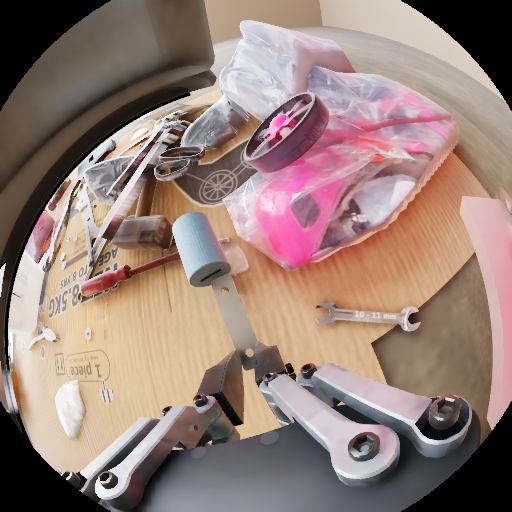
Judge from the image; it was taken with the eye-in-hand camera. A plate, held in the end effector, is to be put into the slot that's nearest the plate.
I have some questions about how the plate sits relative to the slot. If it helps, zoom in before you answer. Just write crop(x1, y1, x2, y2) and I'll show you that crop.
crop(170, 230, 290, 350)
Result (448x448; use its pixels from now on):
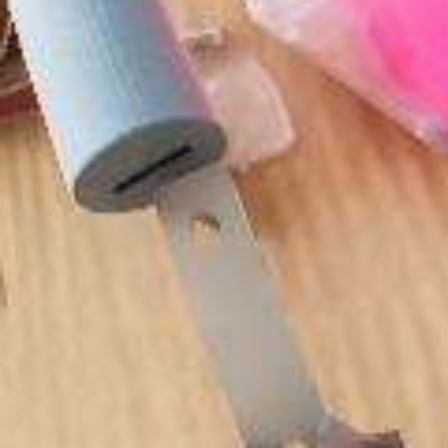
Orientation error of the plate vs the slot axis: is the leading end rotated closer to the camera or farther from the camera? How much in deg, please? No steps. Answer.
Closer, 5.7°
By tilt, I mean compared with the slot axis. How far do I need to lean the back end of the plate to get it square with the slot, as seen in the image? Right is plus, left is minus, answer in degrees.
3.9°
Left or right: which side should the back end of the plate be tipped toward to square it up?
Right
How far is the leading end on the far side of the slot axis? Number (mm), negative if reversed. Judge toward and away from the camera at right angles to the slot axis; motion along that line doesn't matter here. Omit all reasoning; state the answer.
1.9
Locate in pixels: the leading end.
(186, 176)
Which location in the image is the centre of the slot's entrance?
(151, 169)
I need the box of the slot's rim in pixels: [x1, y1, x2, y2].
[108, 143, 194, 194]
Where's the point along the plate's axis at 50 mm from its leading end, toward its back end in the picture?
(283, 422)
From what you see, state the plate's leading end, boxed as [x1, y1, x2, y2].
[149, 159, 224, 193]
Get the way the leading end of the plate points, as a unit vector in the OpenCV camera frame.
[-0.38, -0.85, 0.36]
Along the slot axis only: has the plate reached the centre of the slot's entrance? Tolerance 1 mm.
No
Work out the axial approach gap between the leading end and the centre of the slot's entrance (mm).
3.5 mm
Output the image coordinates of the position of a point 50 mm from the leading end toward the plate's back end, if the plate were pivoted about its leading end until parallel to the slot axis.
(300, 413)
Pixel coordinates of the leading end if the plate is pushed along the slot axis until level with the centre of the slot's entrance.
(180, 162)
